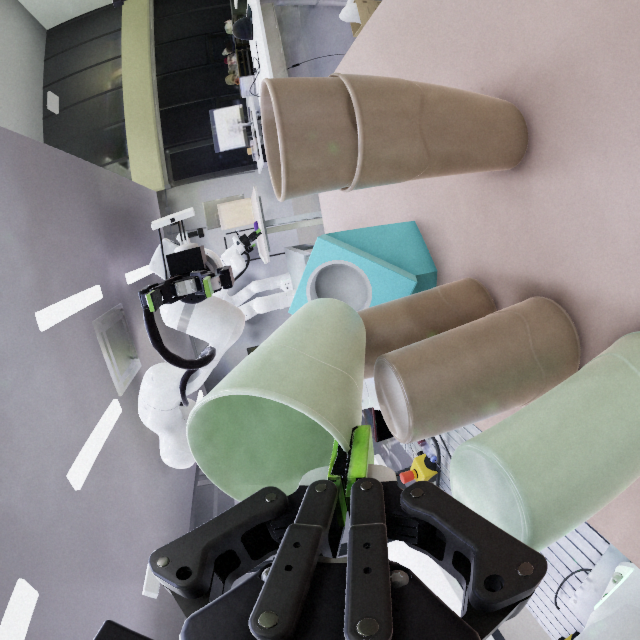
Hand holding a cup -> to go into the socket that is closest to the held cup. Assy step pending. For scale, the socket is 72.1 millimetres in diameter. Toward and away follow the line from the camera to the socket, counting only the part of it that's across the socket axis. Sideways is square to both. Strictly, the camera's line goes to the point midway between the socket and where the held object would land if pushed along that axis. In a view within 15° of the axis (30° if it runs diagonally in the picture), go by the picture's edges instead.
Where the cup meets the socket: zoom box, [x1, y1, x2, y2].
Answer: [230, 220, 530, 520]
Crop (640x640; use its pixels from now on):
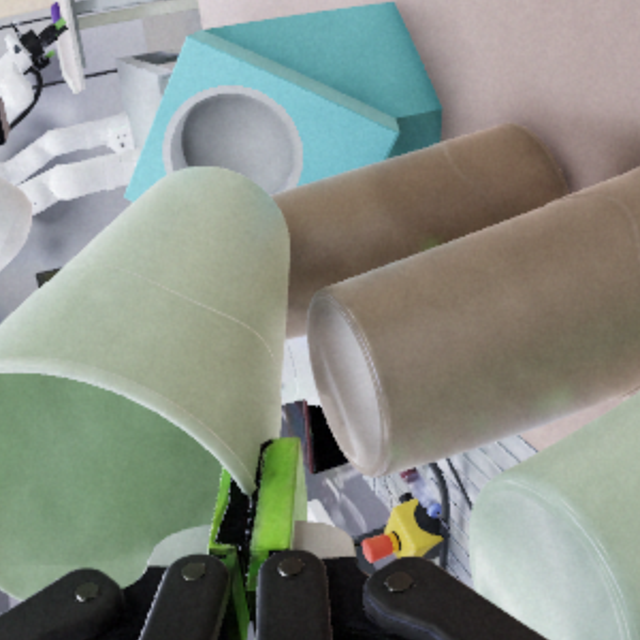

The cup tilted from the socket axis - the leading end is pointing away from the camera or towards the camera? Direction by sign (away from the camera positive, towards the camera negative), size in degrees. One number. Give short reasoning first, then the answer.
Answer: Leading end at [210, 240]
50 mm back along its center line: [183, 298]
If it were straight, that would be at [183, 292]
The difference has a component of 5.1 px away from the camera
At about 2.47 px/mm, that's 5.1 / 2.47 = 2.1 mm
Its tail end leans asin(2.1 / 50) = 2° that way, so its leading end points towards the camera
=> -2

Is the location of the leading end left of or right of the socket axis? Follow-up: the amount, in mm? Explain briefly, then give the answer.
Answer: Leading end at [210, 240], socket at [231, 155]
Gap along the axis ≈ 116.4 mm
Pushed straight in, it lands at [249, 166]
Its miss has a component of 20.1 px right
Scale that way ≈ 1.76 px/mm
Offset = 20.1 / 1.76 = 11.4 mm
=> 11.4 mm right

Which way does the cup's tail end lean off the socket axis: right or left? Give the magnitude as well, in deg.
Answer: 1° right

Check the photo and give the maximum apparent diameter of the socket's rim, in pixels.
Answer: 127

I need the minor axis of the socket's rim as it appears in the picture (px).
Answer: 120

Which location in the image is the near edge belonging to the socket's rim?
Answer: [262, 101]

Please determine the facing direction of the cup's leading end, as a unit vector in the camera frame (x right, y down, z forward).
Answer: [0.21, -0.37, 0.90]

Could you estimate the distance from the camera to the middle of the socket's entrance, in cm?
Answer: 40.4 cm

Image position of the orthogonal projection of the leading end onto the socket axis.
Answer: [186, 226]
